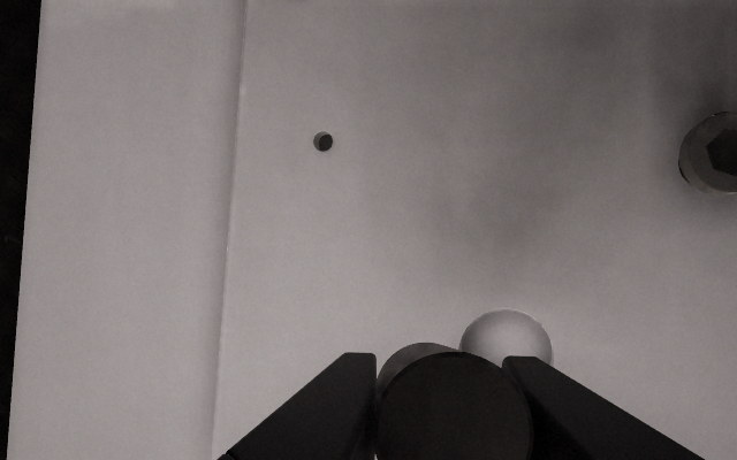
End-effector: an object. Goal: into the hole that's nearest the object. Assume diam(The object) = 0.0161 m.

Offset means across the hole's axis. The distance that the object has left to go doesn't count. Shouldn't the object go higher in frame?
Yes
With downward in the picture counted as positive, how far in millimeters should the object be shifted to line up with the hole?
-3 mm
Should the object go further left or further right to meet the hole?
right
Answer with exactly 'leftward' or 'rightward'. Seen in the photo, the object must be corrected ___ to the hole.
rightward
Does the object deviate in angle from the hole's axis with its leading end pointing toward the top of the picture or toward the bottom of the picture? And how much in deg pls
6° down
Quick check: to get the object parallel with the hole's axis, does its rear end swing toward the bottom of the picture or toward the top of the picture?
Down
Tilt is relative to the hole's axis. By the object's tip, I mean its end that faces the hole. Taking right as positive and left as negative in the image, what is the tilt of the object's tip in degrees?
-9°
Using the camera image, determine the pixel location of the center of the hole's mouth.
(505, 355)
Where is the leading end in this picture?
(426, 393)
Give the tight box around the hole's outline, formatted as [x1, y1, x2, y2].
[459, 309, 553, 402]
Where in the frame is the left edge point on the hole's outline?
(458, 354)
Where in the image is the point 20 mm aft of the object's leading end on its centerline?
(434, 405)
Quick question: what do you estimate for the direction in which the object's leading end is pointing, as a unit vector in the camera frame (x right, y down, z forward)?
[0.01, 0.11, 0.99]
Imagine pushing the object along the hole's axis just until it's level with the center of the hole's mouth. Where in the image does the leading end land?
(439, 369)
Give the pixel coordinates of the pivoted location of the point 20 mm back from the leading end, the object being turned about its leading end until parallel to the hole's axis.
(411, 420)
